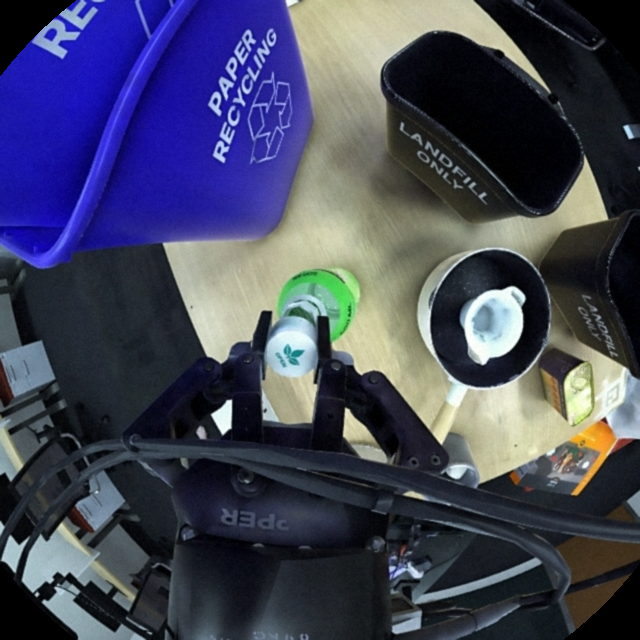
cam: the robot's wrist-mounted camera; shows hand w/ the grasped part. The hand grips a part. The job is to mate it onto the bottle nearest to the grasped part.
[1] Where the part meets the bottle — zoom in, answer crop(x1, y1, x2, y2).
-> crop(240, 280, 340, 380)
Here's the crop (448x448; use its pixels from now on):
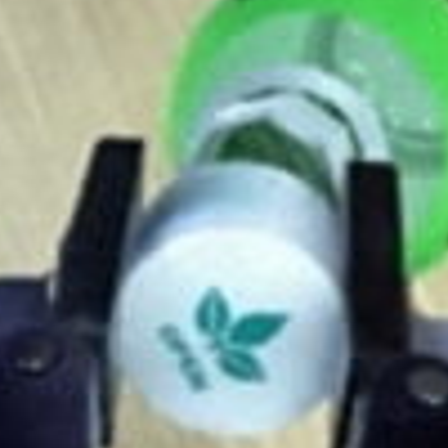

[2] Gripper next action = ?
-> Swing the part's tail end 12° left and 12° up in the image, pivoting on its leading end. Shift the part 8.1 mm up in the image. Then push it straight on.

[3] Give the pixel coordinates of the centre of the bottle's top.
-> (255, 191)

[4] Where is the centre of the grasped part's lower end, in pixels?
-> (238, 262)

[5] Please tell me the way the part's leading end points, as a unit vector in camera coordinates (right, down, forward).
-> [-0.05, -0.39, 0.92]

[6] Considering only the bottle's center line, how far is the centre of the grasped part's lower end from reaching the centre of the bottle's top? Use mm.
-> 8.3 mm

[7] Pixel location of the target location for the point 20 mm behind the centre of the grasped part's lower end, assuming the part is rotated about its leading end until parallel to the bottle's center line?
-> (195, 304)
